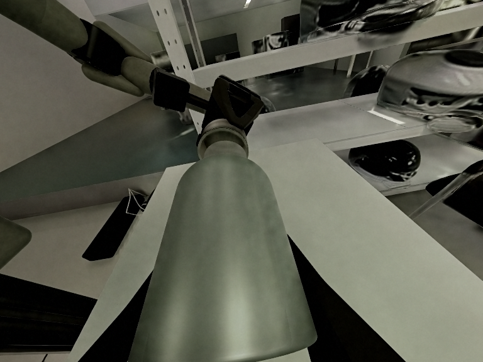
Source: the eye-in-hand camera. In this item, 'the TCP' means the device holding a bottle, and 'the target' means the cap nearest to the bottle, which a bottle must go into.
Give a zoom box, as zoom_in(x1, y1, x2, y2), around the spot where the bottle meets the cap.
zoom_in(70, 50, 370, 350)
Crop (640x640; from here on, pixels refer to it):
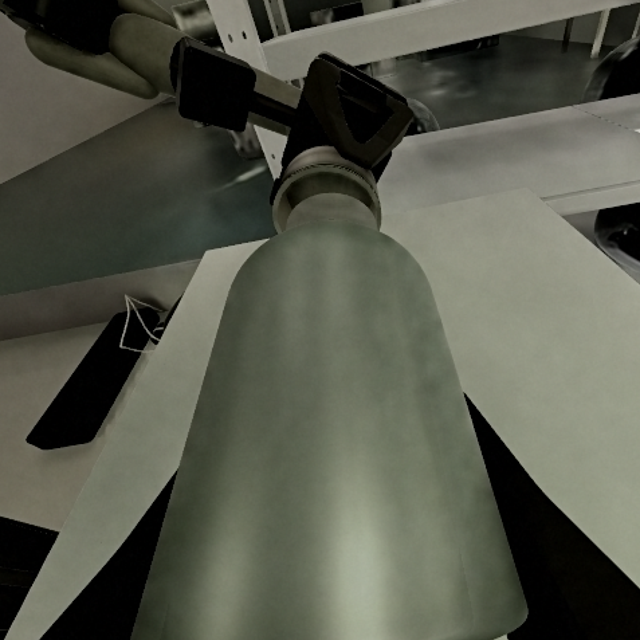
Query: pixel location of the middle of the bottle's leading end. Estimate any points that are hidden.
[332, 232]
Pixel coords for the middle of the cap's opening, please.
[328, 219]
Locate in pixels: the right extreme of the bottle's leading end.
[376, 235]
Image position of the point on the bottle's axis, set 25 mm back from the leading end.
[333, 271]
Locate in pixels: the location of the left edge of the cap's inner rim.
[276, 215]
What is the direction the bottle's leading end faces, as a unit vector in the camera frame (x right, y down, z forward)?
[-0.09, -0.73, 0.68]
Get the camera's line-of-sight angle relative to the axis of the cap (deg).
30
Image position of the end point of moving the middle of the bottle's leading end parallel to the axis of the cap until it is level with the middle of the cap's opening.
[332, 225]
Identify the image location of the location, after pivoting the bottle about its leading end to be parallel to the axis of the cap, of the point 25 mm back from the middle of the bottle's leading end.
[330, 266]
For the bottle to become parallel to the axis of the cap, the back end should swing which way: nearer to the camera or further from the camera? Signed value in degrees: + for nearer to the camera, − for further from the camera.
6
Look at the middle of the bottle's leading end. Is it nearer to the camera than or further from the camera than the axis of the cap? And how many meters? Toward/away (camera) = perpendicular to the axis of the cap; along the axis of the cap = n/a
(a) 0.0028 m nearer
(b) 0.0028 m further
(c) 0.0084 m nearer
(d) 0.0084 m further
b
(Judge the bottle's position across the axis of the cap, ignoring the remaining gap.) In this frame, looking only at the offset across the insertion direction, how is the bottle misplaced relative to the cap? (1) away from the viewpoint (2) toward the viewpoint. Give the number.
1
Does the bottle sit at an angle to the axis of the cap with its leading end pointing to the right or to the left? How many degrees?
3° left
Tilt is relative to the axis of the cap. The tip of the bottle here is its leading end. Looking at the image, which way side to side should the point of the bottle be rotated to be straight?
Right
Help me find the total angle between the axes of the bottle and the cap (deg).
6
